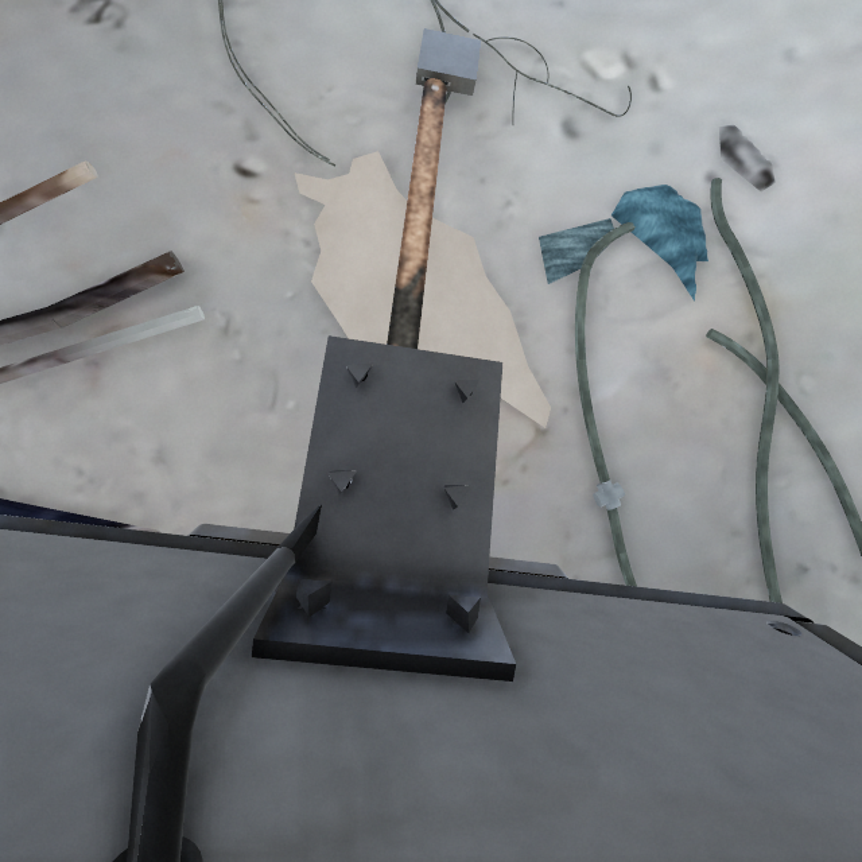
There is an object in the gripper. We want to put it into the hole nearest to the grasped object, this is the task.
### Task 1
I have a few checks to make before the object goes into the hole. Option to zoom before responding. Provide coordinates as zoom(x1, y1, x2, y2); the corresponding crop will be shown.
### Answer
zoom(370, 20, 510, 160)
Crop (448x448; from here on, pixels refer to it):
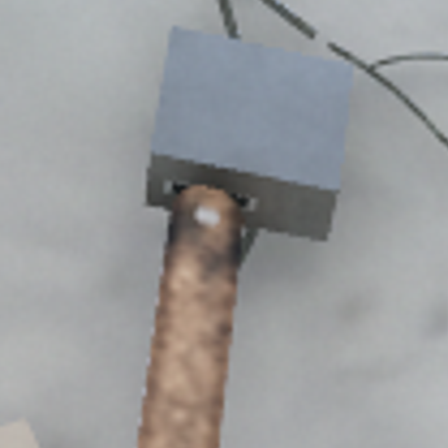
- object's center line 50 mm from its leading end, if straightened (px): [174, 432]

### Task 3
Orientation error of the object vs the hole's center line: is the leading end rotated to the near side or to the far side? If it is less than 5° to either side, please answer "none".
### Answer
far side

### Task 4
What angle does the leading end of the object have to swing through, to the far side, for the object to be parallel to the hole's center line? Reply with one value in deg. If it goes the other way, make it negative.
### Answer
-7
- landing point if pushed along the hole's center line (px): [211, 185]

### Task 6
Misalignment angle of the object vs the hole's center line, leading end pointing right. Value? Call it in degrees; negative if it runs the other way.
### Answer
-1

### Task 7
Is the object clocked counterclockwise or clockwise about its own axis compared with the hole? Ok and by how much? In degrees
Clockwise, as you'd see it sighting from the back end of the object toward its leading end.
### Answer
clockwise, 2°
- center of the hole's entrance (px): [210, 195]
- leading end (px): [210, 191]

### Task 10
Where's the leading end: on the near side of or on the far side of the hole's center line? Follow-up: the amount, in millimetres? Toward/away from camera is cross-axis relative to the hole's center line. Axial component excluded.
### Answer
near side, 1.7 mm
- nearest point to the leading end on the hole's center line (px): [209, 201]
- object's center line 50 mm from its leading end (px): [184, 396]
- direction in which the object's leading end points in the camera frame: [0.08, -0.90, 0.43]
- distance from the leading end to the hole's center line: 1.7 mm
